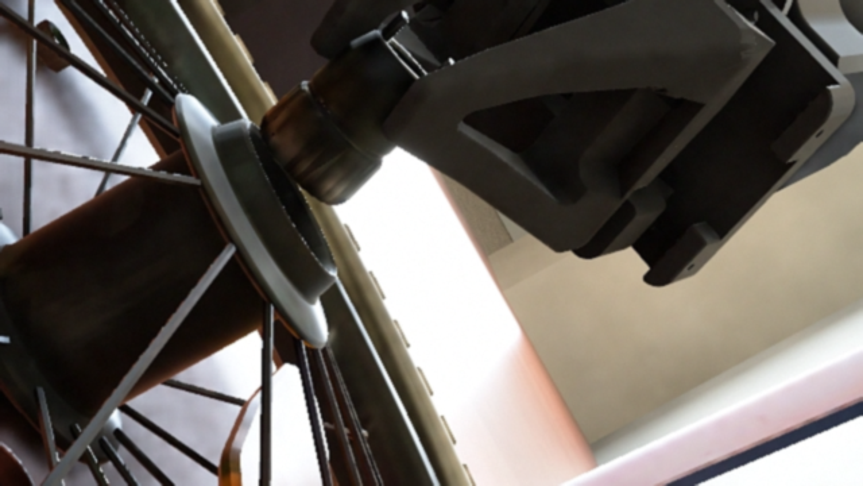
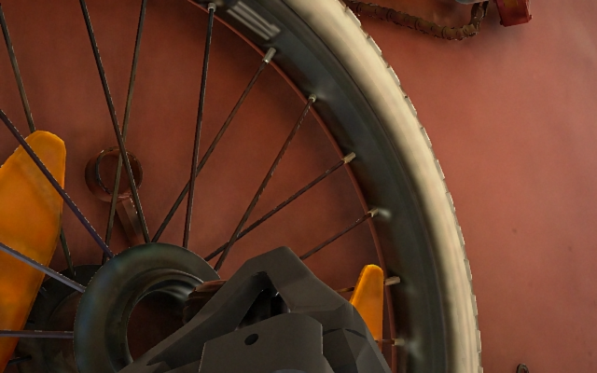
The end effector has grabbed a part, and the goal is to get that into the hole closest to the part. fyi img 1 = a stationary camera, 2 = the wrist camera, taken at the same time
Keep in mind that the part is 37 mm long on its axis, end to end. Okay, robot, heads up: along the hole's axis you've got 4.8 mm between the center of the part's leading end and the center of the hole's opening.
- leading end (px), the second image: (204, 320)
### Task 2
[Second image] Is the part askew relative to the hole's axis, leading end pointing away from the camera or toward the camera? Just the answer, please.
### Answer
toward
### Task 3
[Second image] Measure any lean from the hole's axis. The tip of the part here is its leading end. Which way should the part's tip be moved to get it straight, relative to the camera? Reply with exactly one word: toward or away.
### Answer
away
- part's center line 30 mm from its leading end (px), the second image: (282, 311)
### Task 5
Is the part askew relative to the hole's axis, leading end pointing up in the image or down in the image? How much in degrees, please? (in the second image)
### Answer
0 degrees
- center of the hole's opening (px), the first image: (292, 198)
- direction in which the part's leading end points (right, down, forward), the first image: [-0.72, 0.66, 0.21]
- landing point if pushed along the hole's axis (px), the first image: (276, 178)
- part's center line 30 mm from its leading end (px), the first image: (404, 64)
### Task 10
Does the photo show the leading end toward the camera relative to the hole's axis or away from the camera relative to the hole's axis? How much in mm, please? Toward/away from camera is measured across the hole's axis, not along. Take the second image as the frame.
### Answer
away, 7.3 mm
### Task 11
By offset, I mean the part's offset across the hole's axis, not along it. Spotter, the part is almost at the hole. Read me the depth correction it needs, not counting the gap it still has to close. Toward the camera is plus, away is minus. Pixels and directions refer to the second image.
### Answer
+7.3 mm
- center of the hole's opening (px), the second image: (177, 332)
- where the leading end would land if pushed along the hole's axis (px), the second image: (196, 321)
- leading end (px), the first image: (296, 166)
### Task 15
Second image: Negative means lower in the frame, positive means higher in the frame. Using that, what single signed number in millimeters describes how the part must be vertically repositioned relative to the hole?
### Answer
-2.7 mm
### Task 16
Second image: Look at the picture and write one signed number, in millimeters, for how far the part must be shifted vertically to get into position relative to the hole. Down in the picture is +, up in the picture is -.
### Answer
+2.7 mm
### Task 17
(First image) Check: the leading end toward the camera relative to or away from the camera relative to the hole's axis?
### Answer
toward
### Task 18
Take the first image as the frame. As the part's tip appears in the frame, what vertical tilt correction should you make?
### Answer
Tip tilted up
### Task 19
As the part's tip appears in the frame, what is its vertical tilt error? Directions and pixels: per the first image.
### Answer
Tip tilted down
